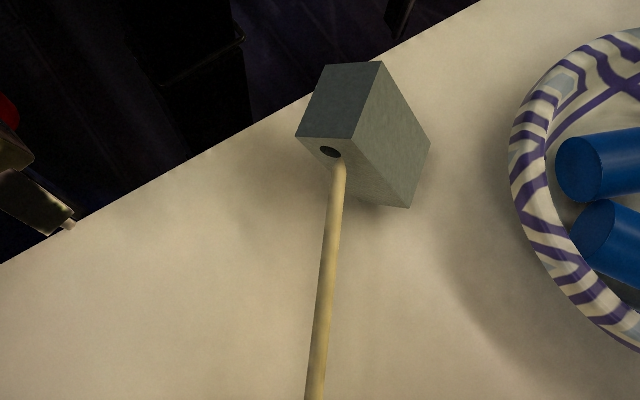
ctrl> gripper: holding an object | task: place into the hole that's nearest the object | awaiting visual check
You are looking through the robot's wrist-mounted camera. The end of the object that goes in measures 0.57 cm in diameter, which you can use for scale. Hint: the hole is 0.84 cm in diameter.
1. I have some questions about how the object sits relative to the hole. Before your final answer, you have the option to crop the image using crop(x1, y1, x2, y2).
crop(280, 120, 380, 220)
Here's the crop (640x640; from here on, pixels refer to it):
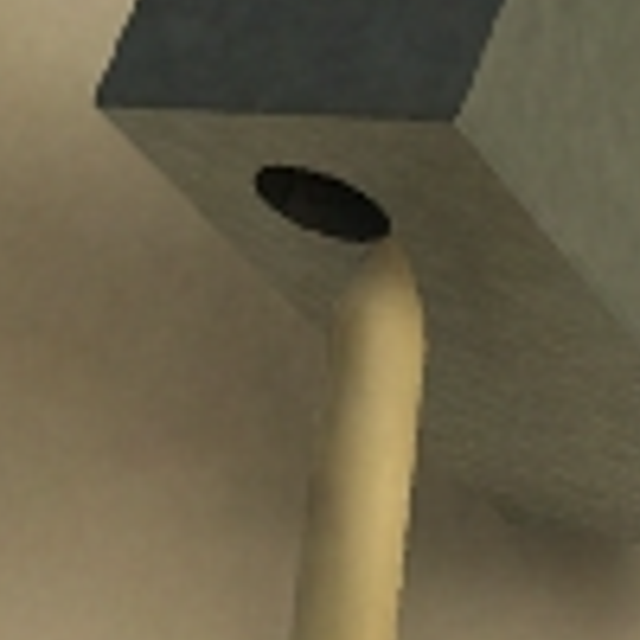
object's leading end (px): (386, 246)
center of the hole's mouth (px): (321, 204)
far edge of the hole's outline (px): (312, 231)
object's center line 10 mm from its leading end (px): (367, 410)
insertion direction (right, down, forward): [0.35, -0.89, 0.29]
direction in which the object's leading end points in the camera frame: [0.12, -0.94, 0.32]
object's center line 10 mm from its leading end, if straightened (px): (325, 401)
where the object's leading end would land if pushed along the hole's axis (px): (397, 218)
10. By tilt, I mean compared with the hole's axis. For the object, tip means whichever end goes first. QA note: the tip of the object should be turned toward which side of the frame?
Right
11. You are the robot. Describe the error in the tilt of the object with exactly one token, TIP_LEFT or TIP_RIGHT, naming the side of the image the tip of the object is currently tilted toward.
TIP_LEFT
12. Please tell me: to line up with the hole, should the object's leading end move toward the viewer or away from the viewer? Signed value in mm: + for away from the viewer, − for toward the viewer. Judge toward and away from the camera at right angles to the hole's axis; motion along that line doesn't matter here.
2.2
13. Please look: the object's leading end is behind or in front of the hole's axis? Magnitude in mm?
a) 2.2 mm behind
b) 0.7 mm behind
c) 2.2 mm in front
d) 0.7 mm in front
c
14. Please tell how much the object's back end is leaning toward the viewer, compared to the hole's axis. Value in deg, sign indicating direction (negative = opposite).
2
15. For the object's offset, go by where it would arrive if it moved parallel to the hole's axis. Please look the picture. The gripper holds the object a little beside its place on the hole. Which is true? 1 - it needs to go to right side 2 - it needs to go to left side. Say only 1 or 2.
2
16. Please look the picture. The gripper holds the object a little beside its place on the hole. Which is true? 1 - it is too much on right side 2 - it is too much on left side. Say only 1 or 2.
1
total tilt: 14°
